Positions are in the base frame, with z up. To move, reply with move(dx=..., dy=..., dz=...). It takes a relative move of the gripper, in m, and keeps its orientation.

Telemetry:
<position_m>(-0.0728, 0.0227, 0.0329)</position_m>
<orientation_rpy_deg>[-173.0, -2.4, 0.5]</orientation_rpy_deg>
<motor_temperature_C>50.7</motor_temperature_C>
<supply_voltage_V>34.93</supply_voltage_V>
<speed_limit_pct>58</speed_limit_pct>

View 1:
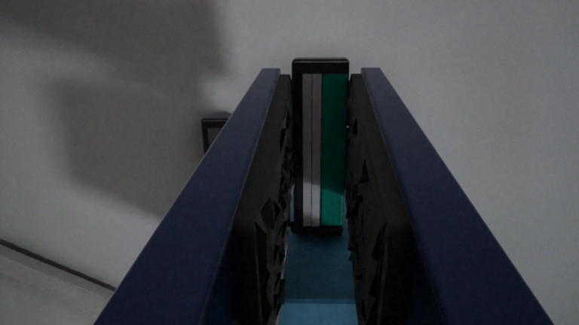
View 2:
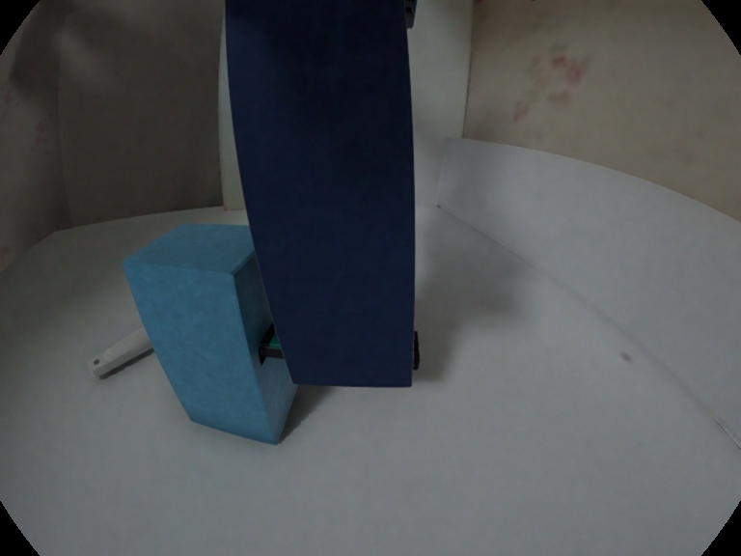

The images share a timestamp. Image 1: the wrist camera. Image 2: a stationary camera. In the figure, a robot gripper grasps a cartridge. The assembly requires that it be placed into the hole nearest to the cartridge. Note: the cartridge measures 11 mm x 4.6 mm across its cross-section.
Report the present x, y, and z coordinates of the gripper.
(-0.0728, 0.0227, 0.0329)
